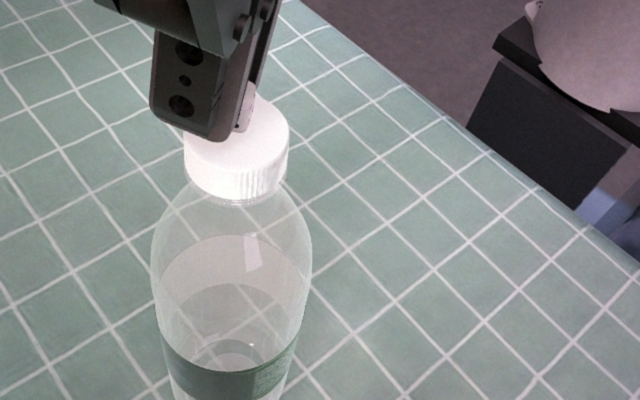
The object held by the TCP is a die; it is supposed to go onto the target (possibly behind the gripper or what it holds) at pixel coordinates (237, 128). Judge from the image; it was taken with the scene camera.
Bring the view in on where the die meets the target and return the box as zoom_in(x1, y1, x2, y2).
zoom_in(80, 30, 330, 280)
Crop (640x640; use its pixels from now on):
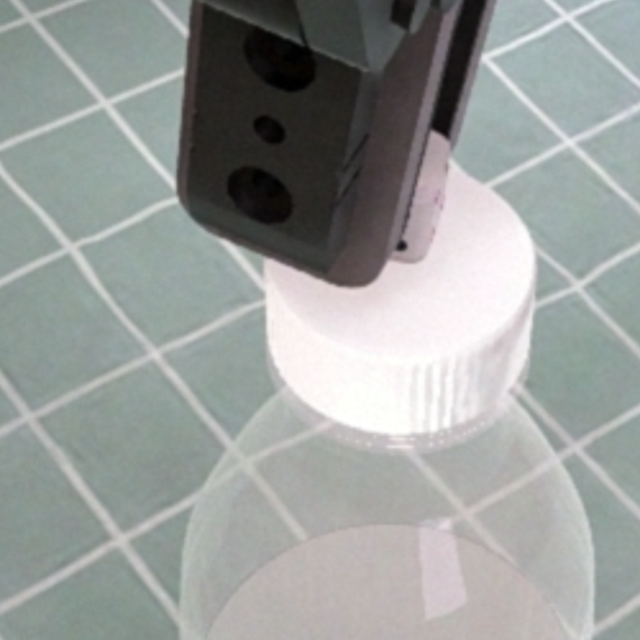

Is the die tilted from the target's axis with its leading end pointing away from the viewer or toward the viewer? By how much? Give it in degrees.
Toward, 5°

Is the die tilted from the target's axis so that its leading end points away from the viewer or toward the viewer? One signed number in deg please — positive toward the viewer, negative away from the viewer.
5

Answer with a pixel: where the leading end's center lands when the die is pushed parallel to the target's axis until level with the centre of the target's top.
[382, 254]

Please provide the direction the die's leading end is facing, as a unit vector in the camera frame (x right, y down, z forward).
[-0.18, 0.65, 0.74]

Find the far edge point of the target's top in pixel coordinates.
[405, 154]

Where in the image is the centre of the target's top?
[403, 250]

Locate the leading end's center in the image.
[383, 229]

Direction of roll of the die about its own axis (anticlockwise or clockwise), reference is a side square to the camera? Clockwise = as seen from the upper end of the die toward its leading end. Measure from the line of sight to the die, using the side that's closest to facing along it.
Clockwise

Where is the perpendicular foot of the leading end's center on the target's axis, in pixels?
[403, 226]

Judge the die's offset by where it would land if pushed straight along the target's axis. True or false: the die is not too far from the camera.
True

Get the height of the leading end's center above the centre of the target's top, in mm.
4 mm
